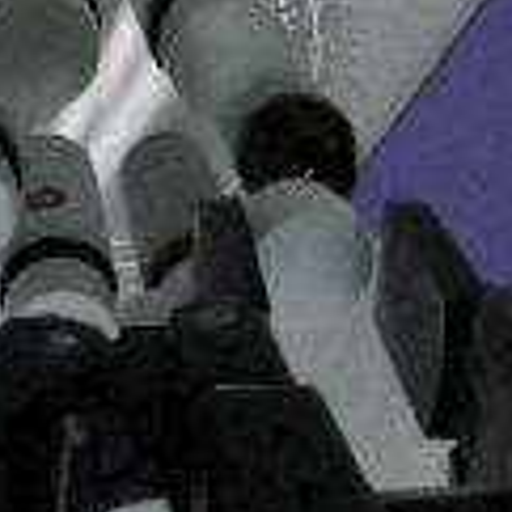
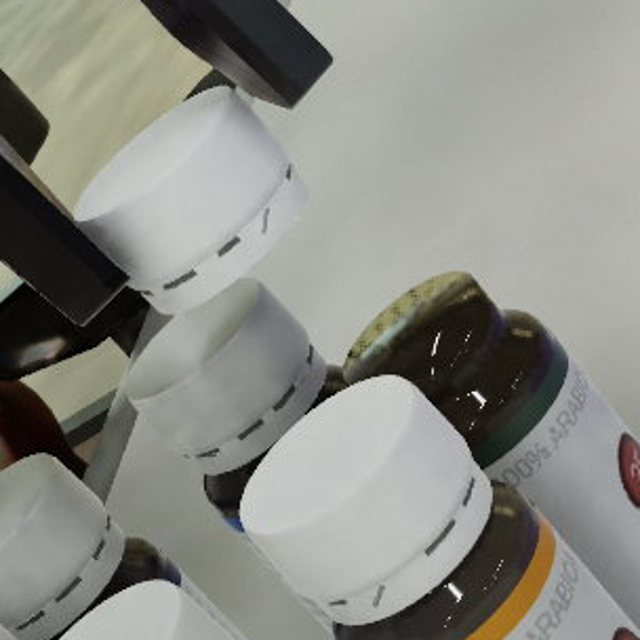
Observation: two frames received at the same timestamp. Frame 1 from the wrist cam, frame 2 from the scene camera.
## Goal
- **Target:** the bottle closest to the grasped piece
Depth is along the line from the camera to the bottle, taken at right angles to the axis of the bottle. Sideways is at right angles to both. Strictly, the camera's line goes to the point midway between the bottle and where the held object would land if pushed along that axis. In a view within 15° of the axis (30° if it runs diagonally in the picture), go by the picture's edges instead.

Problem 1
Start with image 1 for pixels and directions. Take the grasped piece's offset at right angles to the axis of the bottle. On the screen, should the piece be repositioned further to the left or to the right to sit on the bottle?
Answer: It should be repositioned further to the right.
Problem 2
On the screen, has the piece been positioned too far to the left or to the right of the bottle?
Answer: It has been positioned too far to the left.
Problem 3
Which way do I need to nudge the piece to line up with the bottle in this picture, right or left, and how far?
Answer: Right, 9 mm
